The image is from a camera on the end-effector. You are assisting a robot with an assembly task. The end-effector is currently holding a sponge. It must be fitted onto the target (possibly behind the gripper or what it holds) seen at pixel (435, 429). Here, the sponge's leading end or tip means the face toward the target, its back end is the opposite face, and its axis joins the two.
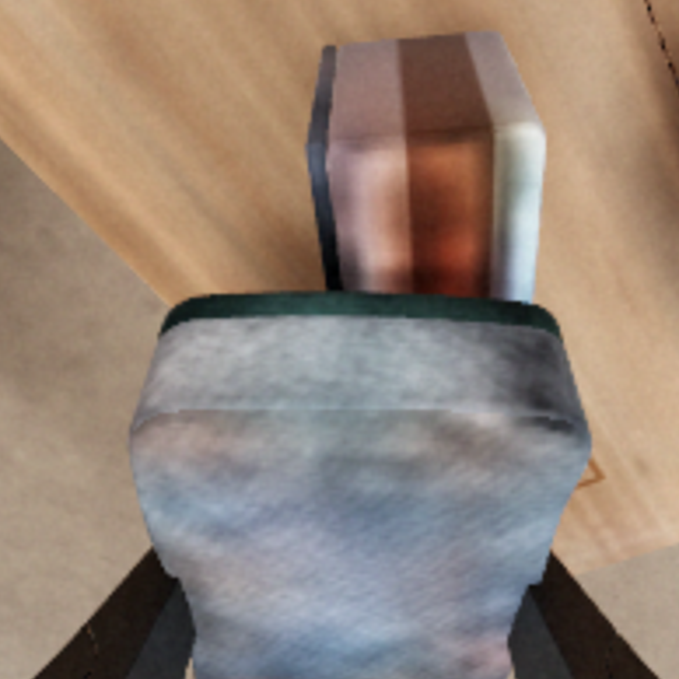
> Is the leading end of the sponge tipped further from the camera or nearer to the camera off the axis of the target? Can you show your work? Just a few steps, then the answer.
If it were straight, the sponge would be seen about 51° from end-on
It's seen about 54° from end-on
Its back end leans 54 - 51 = 3° further from the camera, so its leading end points nearer to the camera
=> Nearer
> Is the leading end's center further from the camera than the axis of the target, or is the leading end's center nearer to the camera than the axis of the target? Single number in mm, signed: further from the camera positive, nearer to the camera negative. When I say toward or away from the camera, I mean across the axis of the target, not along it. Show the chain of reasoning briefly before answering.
Leading end at (353, 489), target at (435, 429)
Gap along the axis ≈ 14.6 mm
Pushed straight on, it lands at (355, 438)
Its miss has a component of 7.0 px further from the camera
Scale that way ≈ 3.1 px/mm
Offset = 7.0 / 3.1 = 2.3 mm
=> 2.3
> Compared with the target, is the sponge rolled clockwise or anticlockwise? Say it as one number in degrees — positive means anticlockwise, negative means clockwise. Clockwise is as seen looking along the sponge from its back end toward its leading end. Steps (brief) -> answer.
Across its leading end, its midline runs from (194, 486) to (513, 492)
Matched to the target, that would run from (198, 497) to (515, 482)
So it's rolled about 7° clockwise
=> -7
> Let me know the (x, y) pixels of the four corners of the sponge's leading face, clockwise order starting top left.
(149, 282), (567, 290), (479, 617), (222, 611)
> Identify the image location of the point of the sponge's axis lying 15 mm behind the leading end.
(352, 553)
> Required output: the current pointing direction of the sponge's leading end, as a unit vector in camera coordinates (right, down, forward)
[0.01, -0.67, 0.74]
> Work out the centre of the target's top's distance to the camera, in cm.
16.4 cm
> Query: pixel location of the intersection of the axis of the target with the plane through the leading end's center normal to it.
(440, 480)
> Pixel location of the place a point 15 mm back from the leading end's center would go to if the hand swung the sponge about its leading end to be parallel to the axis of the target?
(352, 551)
